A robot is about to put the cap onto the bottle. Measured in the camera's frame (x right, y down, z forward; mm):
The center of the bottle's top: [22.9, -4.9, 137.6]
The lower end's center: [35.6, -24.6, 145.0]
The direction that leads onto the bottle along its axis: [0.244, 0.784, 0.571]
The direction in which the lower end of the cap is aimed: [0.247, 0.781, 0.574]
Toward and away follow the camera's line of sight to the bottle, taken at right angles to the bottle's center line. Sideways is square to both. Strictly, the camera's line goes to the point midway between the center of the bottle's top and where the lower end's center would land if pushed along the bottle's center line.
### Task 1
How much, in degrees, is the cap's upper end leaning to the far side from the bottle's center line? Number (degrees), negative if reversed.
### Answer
0
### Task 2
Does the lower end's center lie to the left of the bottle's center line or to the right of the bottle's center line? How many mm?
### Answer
13.5 mm right
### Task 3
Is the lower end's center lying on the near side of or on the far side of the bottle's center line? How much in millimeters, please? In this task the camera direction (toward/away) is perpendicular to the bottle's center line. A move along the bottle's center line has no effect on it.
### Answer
18.8 mm to the far side
